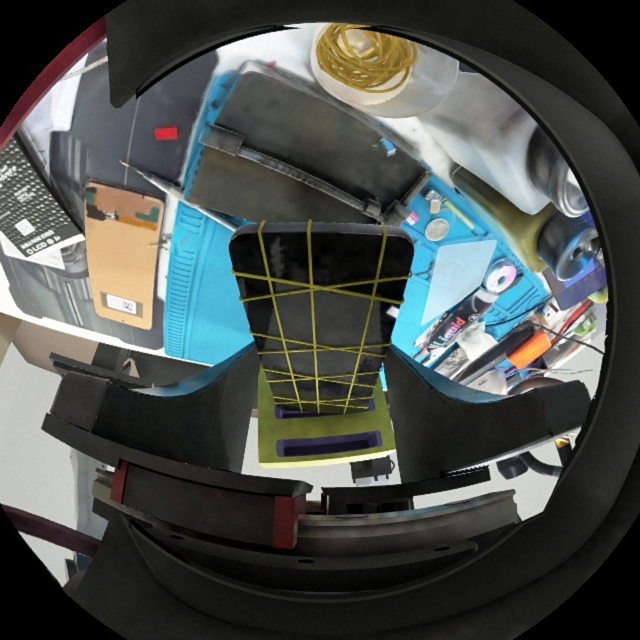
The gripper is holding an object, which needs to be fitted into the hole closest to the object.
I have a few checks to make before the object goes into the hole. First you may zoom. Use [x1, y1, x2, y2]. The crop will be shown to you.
[130, 180, 480, 530]
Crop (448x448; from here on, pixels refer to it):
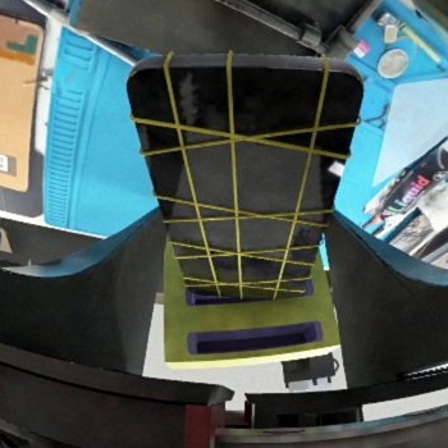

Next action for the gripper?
Swing the object's back end 5° right and 2° towards the camera, pivoting on its leading end. Turn it 9° counterclockwise, as seen from its back end. Move the object 3.4 mm right and 2.7 mm away from the camera. Then push it straight in.

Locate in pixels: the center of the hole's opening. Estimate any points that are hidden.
[250, 291]

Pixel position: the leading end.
[245, 292]

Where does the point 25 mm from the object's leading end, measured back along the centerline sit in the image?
[245, 276]

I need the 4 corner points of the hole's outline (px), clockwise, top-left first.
[191, 286], [305, 277], [308, 295], [192, 304]

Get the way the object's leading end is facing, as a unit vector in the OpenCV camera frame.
[0.01, 0.68, 0.73]

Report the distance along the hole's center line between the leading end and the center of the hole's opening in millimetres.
Unclear at this size: roughly 0 to 16 mm. A closer look would settle it.

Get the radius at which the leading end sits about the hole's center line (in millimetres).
4.3
